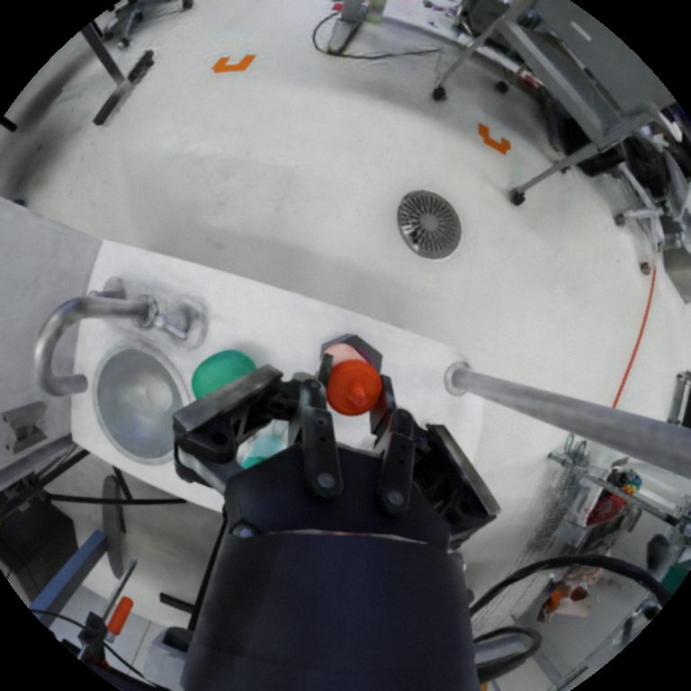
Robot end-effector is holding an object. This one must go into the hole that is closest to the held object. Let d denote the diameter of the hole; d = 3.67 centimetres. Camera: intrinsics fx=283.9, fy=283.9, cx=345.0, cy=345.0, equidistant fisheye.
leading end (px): (340, 362)
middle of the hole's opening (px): (352, 368)
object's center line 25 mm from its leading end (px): (343, 368)
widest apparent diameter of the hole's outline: 40 px
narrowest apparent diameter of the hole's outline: 39 px
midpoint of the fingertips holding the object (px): (352, 377)
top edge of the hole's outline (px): (352, 348)
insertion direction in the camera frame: [-0.13, -0.06, 0.99]
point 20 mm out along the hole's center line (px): (356, 372)
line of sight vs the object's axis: 12°
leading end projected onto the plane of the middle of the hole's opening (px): (339, 362)
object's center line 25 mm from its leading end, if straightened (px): (343, 366)

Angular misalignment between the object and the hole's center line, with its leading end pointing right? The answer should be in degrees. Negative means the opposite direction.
1

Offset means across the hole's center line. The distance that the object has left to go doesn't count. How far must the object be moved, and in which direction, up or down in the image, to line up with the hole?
6.2 mm down

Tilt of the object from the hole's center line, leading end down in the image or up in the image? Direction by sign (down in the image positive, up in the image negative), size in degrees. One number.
-4
